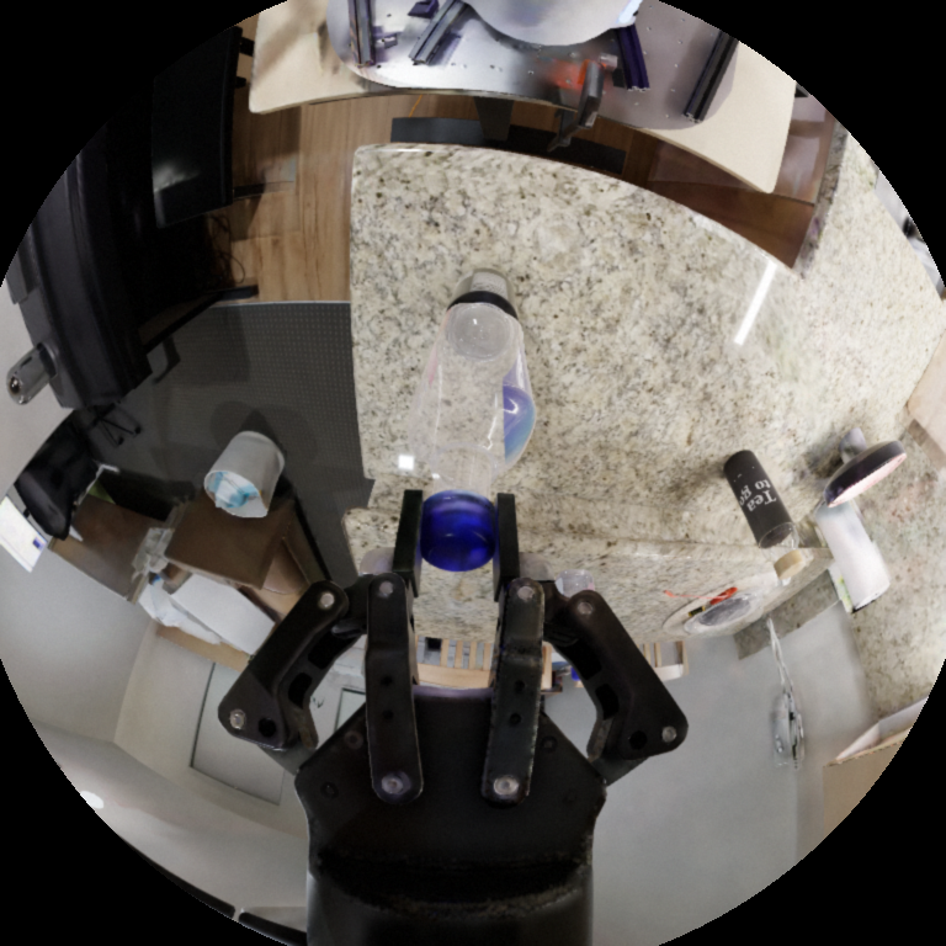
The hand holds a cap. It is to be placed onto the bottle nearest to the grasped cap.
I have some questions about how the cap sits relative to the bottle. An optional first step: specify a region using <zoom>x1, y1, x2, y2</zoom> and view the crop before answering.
<zoom>390, 450, 540, 600</zoom>
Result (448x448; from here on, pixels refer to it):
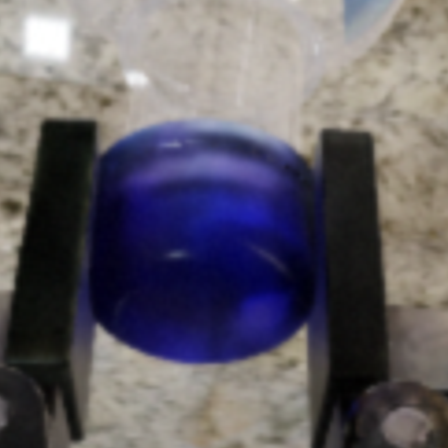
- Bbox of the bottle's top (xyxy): [121, 100, 301, 213]
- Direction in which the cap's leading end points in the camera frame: [0.00, -0.71, 0.70]
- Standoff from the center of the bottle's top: 0.0072 m

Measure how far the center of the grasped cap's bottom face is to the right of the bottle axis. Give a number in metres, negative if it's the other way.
-0.0005

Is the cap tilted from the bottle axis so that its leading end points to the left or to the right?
Left

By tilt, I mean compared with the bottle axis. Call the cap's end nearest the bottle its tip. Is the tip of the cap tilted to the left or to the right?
The tip is tilted to the left.
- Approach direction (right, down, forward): [0.06, -0.71, 0.70]
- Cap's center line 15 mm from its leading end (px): (200, 284)
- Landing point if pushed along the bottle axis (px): (207, 151)

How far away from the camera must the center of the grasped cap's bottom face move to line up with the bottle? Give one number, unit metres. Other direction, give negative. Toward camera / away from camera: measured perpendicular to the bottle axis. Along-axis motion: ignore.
0.0021

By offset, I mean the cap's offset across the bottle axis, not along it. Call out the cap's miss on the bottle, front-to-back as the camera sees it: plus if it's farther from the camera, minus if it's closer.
-2.1 mm
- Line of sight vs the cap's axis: 52 degrees
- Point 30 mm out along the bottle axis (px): (191, 345)
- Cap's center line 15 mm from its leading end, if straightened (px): (193, 284)
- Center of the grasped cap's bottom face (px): (203, 191)
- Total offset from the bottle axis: 0.0022 m
